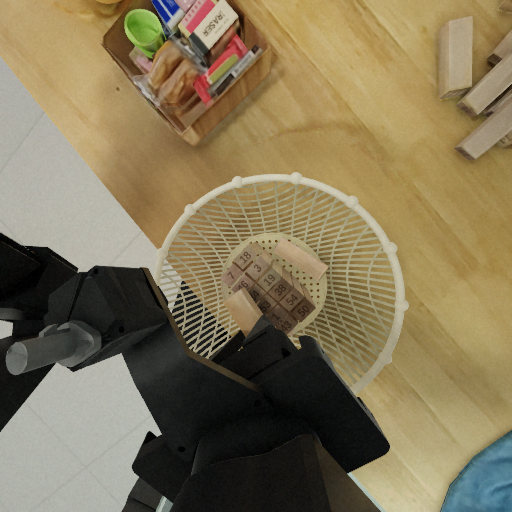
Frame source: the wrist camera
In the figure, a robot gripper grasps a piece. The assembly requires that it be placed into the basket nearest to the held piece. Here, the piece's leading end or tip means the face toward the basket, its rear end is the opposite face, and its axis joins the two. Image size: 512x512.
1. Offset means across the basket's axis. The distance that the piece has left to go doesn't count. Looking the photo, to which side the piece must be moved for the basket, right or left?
Right

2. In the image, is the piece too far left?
Yes

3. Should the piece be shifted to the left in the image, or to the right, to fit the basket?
It should be shifted to the right.

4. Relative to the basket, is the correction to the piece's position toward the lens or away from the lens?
Toward the lens

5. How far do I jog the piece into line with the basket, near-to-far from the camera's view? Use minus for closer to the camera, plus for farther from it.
-17.2 mm

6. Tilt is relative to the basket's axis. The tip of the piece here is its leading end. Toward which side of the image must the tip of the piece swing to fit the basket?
Left

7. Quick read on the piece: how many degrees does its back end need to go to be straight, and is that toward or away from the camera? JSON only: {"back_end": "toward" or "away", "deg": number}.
{"back_end": "away", "deg": 6.1}
